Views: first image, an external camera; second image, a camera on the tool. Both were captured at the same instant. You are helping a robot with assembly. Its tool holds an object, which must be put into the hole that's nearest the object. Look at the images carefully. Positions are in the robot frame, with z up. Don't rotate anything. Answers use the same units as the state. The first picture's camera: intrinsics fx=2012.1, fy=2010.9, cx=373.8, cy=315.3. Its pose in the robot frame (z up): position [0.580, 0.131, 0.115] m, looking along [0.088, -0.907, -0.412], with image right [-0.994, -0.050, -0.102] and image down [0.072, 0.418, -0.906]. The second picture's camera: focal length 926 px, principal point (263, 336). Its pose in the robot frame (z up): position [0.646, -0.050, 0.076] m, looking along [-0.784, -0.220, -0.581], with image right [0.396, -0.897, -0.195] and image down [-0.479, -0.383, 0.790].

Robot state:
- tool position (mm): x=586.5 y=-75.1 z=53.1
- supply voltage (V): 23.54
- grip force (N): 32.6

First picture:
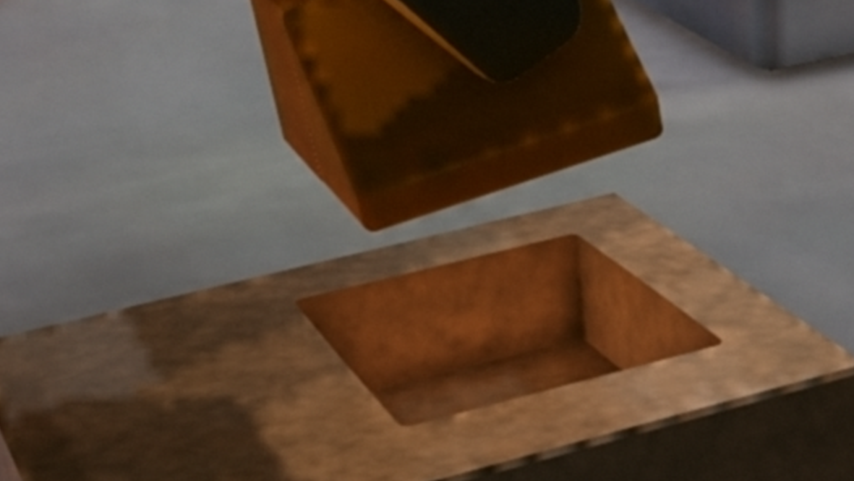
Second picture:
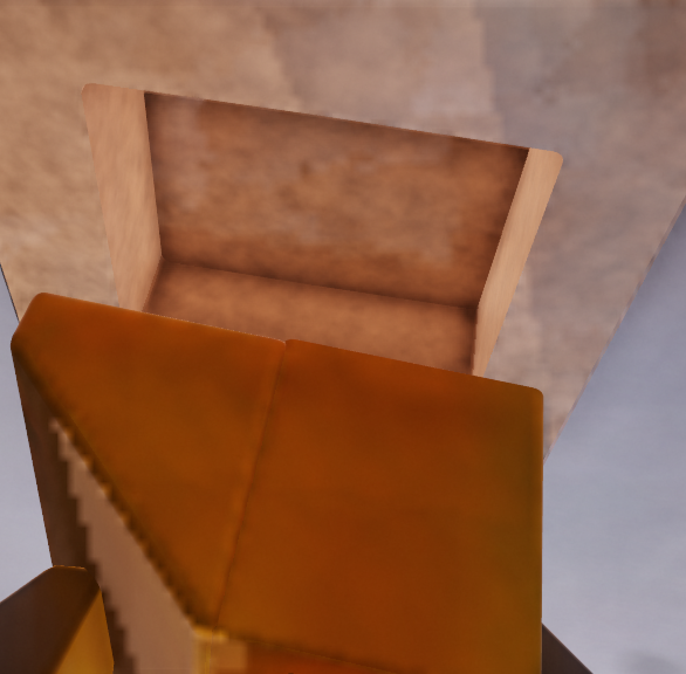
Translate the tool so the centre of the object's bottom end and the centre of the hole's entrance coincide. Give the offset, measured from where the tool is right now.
x=-1.9 y=0.0 z=-21.4
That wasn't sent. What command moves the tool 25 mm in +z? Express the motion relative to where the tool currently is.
x=0.0 y=0.0 z=25.0
